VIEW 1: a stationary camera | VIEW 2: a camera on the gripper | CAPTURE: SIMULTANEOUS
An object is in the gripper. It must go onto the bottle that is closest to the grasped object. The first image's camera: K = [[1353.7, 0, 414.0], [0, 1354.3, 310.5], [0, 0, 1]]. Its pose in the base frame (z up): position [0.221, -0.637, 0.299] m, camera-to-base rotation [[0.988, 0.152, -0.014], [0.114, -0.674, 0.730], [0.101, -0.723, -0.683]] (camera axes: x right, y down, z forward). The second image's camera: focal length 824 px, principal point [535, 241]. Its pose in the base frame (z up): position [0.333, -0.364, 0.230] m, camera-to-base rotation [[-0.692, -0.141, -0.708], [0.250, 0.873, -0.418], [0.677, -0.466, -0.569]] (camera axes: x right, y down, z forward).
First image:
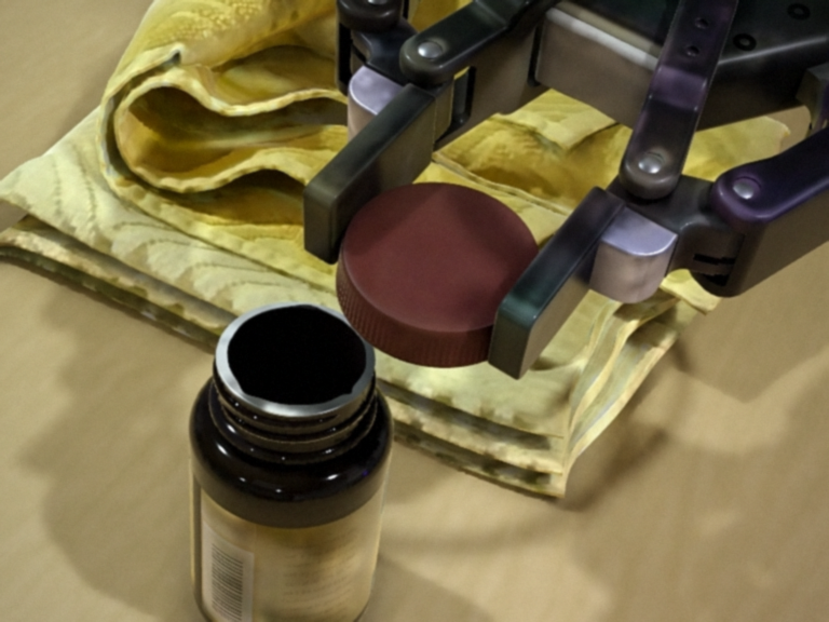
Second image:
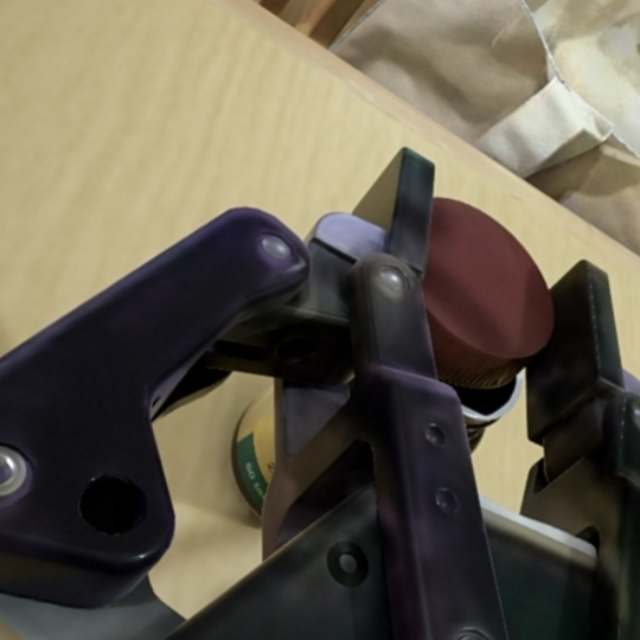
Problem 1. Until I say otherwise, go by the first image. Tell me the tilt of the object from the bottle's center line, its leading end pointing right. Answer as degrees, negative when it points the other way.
0
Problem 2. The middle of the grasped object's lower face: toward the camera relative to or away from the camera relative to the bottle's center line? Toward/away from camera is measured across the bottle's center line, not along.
toward
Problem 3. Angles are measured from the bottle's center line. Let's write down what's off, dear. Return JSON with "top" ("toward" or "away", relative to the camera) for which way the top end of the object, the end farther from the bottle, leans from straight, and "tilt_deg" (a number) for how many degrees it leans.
{"top": "toward", "tilt_deg": 8}
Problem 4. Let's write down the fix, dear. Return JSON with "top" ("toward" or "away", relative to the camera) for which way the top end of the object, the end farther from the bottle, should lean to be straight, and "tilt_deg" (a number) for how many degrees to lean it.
{"top": "away", "tilt_deg": 8}
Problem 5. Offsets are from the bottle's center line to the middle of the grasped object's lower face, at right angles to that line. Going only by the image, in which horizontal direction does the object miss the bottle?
Rightward
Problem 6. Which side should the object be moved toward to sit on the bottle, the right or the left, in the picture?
left
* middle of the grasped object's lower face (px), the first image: [436, 287]
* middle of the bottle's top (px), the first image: [296, 355]
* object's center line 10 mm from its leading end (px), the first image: [441, 255]
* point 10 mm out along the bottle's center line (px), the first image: [298, 322]
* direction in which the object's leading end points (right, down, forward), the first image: [-0.09, 0.62, 0.78]
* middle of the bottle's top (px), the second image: [472, 353]
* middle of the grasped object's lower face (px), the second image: [450, 302]
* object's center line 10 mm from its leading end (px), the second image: [478, 275]
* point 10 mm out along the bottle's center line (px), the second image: [497, 337]
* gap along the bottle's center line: 25.6 mm
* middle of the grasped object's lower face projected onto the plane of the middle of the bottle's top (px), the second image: [381, 349]
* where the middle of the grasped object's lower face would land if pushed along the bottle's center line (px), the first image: [423, 373]
